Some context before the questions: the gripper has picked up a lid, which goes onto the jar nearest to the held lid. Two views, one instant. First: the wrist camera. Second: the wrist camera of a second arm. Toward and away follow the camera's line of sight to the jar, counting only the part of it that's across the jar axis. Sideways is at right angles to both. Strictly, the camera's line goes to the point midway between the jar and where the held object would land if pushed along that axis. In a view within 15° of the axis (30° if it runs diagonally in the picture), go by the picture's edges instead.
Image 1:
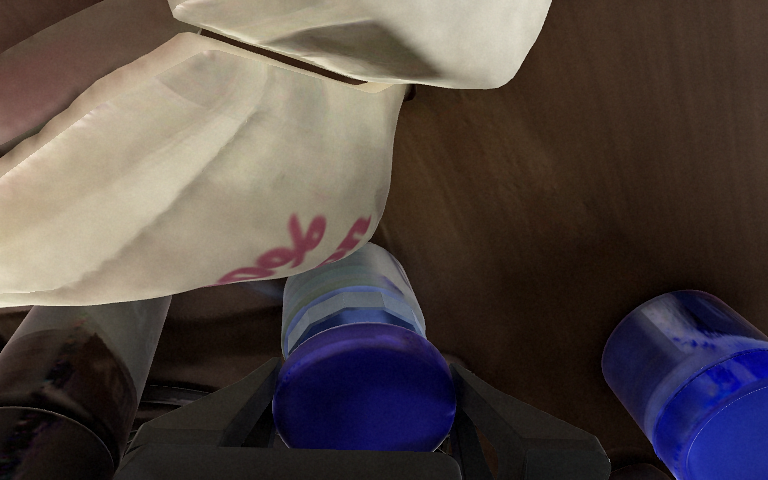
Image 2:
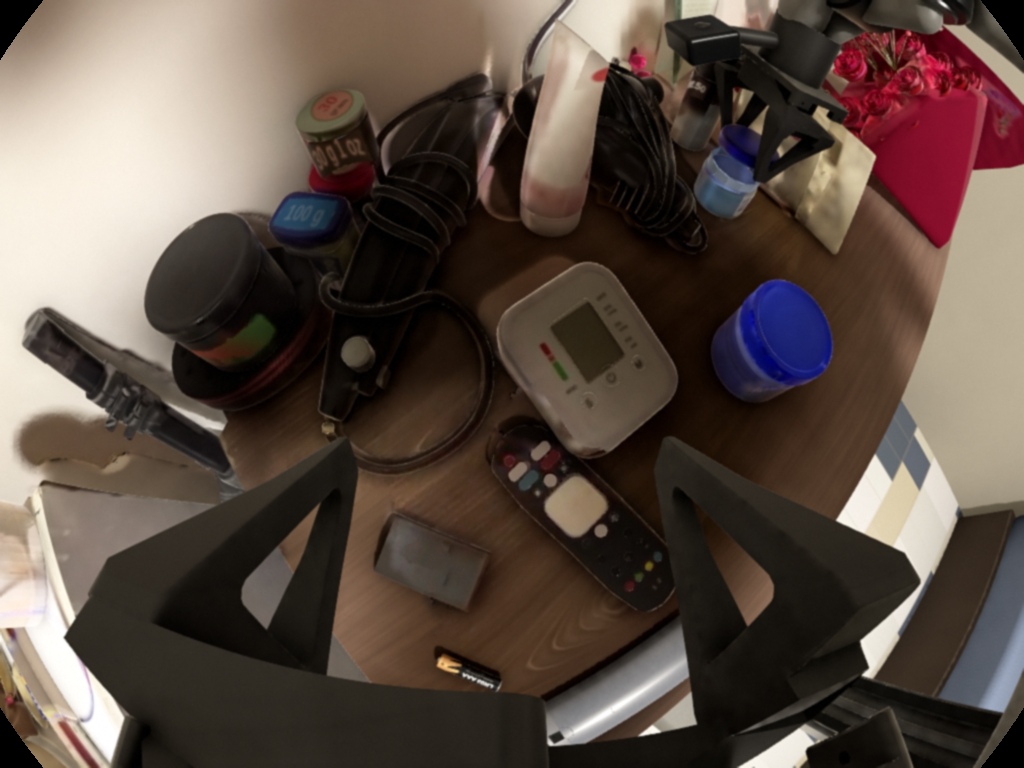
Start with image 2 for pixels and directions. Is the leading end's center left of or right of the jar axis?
Right
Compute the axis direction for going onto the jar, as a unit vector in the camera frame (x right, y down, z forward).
[-0.02, 0.31, 0.95]
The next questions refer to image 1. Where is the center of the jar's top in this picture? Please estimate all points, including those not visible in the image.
(359, 365)
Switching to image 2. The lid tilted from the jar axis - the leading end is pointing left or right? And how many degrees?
4° right
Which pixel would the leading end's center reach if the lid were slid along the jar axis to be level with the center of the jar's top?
(740, 165)
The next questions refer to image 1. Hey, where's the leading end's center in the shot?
(366, 388)
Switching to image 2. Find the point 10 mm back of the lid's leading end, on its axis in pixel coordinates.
(751, 144)
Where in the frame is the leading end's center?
(747, 153)
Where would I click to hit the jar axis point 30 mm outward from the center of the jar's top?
(750, 142)
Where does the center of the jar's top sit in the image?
(737, 164)
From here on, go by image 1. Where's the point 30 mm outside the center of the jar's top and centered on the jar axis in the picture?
(370, 426)
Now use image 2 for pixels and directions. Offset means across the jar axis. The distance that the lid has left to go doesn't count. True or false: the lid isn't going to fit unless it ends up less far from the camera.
True
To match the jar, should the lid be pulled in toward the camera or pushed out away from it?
Pulled in
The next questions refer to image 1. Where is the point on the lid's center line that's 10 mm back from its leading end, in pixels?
(366, 409)
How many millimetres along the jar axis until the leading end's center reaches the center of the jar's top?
16.3 mm
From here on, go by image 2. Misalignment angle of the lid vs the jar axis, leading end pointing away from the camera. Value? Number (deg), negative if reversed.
-5
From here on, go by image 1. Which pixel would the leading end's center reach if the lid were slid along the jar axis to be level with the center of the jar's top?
(360, 358)
